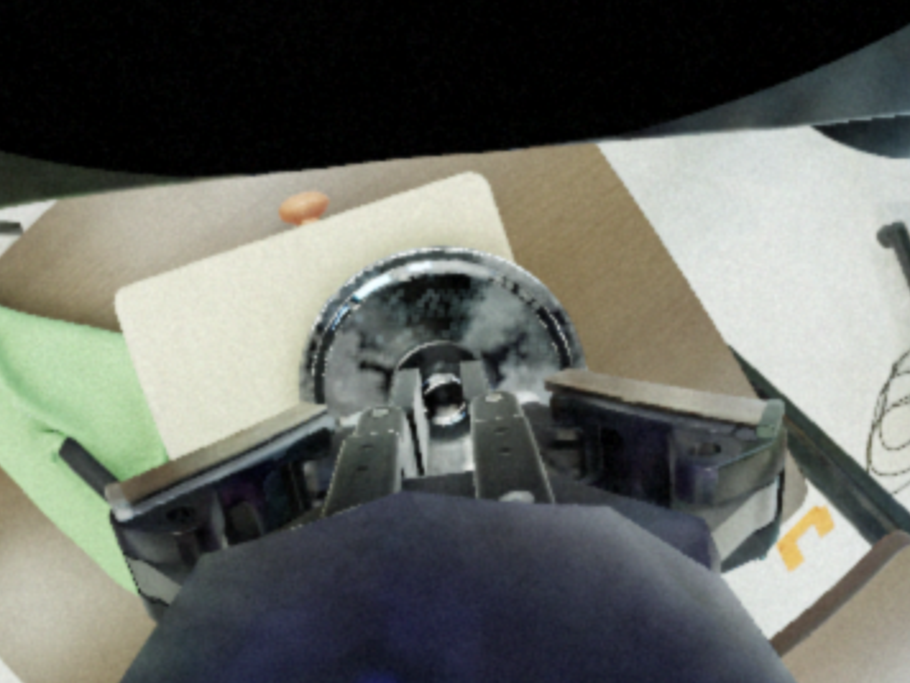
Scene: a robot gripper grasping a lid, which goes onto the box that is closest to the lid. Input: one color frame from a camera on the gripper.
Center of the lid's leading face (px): [443, 390]
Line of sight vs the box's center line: 22°
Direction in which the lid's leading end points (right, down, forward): [-0.05, 0.07, 1.00]
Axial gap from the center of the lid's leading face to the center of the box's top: 8 mm
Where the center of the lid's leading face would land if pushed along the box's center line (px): [442, 384]
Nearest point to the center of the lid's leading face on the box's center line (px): [348, 443]
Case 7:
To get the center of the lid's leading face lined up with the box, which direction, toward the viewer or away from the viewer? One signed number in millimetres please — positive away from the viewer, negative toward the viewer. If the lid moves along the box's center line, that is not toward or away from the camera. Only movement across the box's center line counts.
+26
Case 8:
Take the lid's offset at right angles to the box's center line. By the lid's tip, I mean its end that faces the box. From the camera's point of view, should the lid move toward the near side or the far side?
Toward the far side.
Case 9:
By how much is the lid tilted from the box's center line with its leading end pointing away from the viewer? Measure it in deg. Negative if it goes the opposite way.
+1
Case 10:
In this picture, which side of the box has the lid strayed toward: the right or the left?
It has strayed toward the right.
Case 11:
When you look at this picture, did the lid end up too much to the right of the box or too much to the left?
right
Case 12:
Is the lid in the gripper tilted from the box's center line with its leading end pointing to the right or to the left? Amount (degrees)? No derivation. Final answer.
1° right
